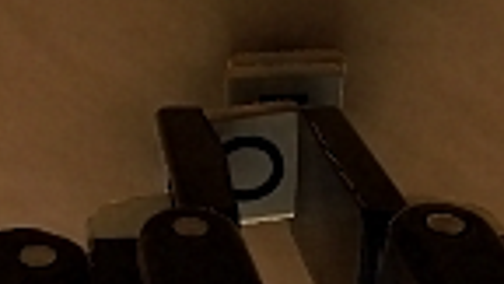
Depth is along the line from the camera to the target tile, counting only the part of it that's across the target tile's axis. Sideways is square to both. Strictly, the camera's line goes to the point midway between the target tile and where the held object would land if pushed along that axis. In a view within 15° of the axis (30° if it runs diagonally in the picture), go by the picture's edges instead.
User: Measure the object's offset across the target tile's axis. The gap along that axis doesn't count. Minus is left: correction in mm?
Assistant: 8.4 mm

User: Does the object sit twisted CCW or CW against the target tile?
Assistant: It sits twisted 6° CCW.

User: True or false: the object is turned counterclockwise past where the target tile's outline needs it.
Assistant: True

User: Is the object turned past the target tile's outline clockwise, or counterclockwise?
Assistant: counterclockwise

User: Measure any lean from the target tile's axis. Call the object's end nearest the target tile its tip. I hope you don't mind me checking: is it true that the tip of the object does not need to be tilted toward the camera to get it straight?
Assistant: No
